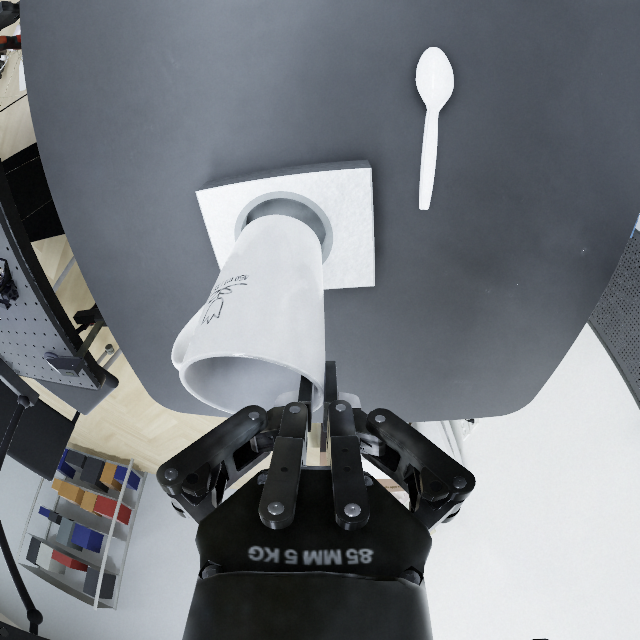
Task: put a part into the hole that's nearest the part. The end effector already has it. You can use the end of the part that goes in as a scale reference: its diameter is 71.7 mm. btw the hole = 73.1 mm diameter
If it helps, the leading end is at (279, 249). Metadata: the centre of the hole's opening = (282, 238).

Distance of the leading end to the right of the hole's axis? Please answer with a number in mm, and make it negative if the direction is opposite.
0

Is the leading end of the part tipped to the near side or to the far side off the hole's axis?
near side

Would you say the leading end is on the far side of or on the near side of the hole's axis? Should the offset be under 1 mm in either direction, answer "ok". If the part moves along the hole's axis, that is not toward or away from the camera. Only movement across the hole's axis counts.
far side

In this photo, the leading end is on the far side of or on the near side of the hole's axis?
far side
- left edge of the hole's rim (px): (241, 227)
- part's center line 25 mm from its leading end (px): (275, 269)
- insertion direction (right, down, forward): [0.03, -0.67, 0.74]
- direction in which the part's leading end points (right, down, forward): [0.04, -0.78, 0.62]
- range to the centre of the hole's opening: 27.0 cm
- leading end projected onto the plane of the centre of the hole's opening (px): (281, 242)
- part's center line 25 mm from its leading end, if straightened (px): (274, 265)
